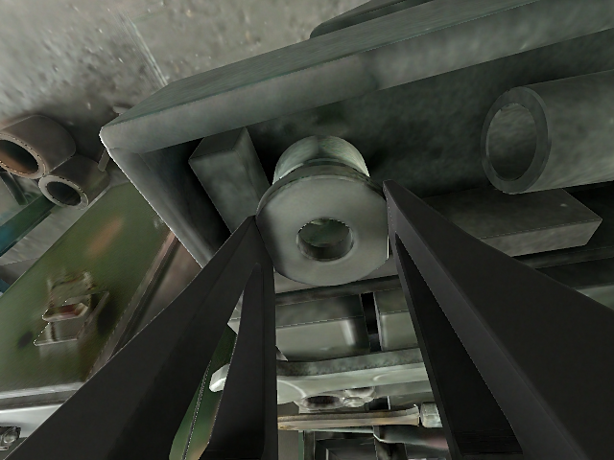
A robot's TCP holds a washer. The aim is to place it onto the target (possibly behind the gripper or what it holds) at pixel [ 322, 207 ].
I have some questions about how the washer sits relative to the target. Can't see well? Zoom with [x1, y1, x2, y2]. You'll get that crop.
[230, 110, 430, 310]
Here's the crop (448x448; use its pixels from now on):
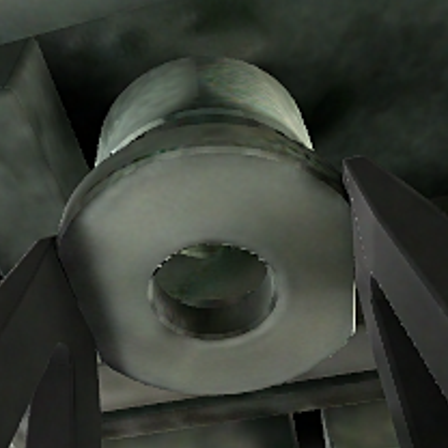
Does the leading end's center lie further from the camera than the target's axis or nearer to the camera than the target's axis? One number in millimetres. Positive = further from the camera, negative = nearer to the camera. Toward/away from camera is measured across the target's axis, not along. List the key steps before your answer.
Leading end at (210, 263), target at (207, 219)
Gap along the axis ≈ 13.5 mm
Pushed straight on, it lands at (205, 210)
Its miss has a component of 9.4 px nearer to the camera
Scale that way ≈ 4.73 px/mm
Offset = 9.4 / 4.73 = 2.0 mm
So: -2.0
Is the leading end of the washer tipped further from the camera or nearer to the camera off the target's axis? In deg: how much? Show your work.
If it were straight, the washer would be seen about 42° from end-on
It's seen about 39° from end-on
Its rear end leans 42 - 39 = 3° nearer to the camera, so its leading end points further from the camera
So: 3° further
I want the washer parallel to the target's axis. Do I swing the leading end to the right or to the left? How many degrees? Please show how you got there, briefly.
Leading end at (210, 263)
10 mm back along its center line: (212, 309)
If it were straight, that would be at (214, 311)
The difference has a component of 1.8 px to the left
At about 7.26 px/mm, that's 1.8 / 7.26 = 0.2 mm
Its rear end leans asin(0.2 / 10) = 1° that way, so its leading end points to the right
So: 1° left
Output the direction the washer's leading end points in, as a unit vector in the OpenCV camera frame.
[0.02, -0.64, 0.77]
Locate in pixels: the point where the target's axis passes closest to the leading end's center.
(212, 273)
